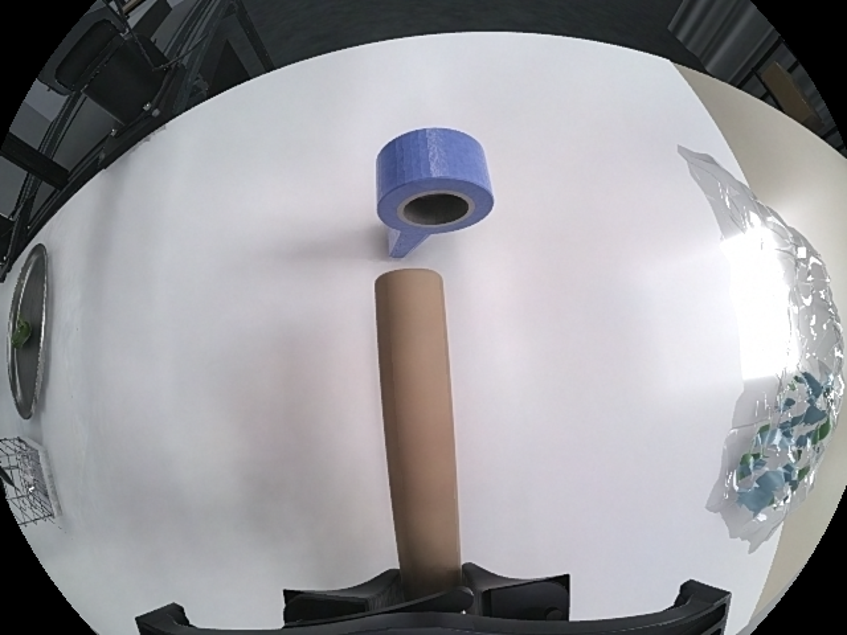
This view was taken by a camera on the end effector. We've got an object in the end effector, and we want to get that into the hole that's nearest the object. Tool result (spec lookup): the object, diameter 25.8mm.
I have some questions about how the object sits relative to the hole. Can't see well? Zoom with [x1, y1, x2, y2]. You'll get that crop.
[200, 150, 570, 520]
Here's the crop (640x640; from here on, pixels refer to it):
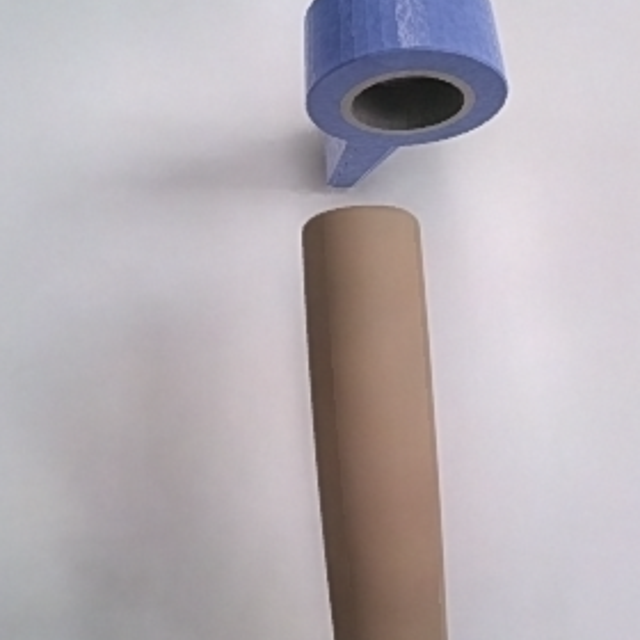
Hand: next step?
Move the object 12.8 mm right. Then push it straight in.
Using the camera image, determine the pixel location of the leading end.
(360, 218)
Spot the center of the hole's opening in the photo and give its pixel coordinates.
(407, 105)
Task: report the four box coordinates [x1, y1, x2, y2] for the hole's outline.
[350, 76, 464, 130]
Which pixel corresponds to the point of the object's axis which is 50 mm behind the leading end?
(376, 449)
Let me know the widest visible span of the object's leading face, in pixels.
115 px
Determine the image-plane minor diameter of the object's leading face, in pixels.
30 px
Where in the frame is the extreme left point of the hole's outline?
(350, 110)
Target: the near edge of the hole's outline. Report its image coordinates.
(408, 76)
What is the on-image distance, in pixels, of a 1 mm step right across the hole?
4.3
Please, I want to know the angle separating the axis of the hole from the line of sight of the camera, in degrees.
62°
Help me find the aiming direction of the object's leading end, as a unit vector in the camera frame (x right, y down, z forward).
[-0.07, -0.99, 0.12]
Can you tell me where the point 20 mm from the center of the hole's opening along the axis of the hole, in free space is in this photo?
(415, 184)
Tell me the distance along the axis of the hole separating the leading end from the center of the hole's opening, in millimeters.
27.0 mm
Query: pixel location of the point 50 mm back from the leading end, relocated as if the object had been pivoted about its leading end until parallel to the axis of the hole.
(376, 450)
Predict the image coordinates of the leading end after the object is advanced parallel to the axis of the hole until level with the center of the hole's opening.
(353, 109)
